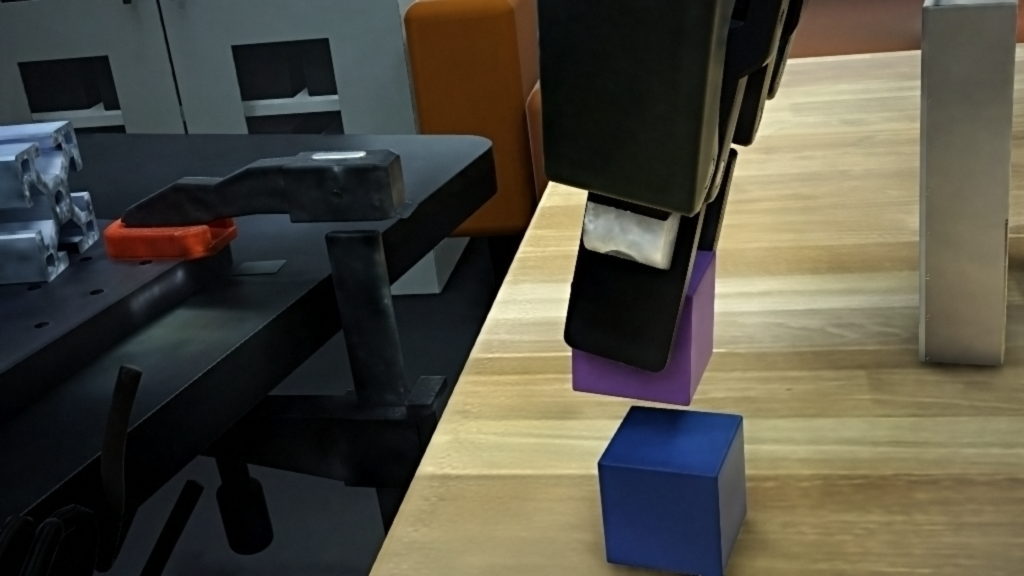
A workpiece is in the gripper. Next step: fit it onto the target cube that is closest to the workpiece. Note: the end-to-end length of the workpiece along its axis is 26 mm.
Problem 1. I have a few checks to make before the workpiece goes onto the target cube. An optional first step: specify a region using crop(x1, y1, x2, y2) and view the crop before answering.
crop(490, 286, 780, 576)
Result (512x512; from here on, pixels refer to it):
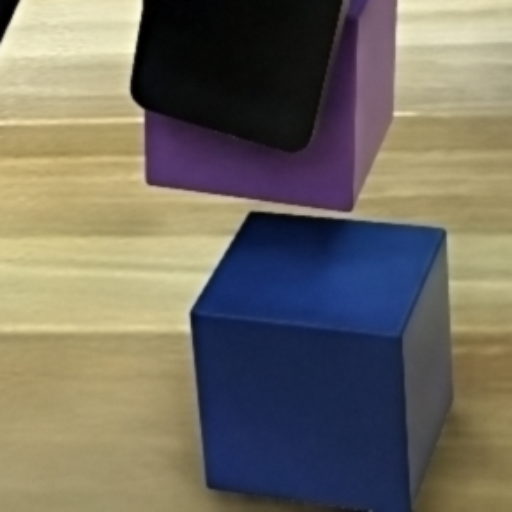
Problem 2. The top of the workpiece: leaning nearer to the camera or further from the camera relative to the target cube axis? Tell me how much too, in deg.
Nearer, 1°
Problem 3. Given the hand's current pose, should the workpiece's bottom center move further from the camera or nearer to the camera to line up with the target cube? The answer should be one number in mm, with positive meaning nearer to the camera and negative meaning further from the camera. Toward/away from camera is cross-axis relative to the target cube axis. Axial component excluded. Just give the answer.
12
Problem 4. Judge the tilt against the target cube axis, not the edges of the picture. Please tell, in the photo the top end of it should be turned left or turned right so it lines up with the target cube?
left
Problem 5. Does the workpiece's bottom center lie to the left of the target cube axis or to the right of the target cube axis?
Left
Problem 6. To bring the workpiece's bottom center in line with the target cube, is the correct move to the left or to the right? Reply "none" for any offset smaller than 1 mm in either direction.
Right
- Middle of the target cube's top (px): x=320, y=267
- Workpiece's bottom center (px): x=272, y=152
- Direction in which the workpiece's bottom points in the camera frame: [0.04, 0.91, 0.40]
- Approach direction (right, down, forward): [0.11, 0.92, 0.38]
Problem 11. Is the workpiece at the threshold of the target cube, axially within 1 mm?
No
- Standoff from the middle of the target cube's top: 10 mm
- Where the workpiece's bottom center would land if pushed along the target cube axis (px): x=277, y=222
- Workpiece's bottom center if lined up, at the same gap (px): x=315, y=195
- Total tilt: 4°
